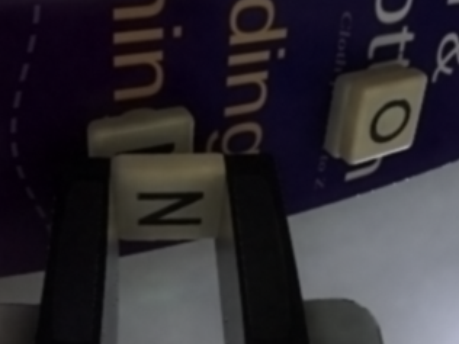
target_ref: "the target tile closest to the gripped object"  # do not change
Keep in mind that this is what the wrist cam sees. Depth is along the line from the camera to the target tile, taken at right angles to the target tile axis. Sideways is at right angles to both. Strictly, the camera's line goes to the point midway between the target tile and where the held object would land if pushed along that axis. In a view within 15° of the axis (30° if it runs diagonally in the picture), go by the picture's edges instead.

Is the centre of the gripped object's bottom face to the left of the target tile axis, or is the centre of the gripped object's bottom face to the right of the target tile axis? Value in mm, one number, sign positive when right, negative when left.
1.5
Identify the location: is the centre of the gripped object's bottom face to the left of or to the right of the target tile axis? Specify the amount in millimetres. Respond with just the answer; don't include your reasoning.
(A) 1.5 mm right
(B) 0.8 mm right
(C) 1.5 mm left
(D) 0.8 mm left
A
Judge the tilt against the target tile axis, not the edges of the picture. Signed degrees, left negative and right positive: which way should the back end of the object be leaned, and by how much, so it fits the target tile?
+22°
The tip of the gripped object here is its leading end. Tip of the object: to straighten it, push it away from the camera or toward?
Away
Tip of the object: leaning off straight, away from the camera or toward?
Toward
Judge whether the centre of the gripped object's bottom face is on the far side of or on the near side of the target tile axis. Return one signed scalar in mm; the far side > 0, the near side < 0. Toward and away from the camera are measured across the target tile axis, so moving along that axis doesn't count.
2.1
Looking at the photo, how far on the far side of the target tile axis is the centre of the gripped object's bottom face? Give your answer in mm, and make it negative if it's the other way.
2.1
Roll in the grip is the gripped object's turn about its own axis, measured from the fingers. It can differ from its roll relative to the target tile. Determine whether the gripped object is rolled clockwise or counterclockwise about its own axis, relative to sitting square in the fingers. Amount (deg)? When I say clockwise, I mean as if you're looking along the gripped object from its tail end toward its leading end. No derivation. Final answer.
1 degree counterclockwise
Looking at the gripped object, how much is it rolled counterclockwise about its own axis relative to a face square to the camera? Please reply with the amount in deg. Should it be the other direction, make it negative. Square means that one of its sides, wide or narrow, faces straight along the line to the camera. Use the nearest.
-2
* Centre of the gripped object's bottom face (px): (168, 190)
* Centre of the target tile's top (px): (145, 168)
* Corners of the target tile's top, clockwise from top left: (91, 132), (196, 114), (192, 198), (96, 218)
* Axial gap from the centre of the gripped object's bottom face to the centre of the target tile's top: 6.2 mm
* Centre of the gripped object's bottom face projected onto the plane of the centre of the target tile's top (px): (157, 171)
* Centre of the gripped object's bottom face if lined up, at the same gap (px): (156, 187)
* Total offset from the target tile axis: 2.6 mm
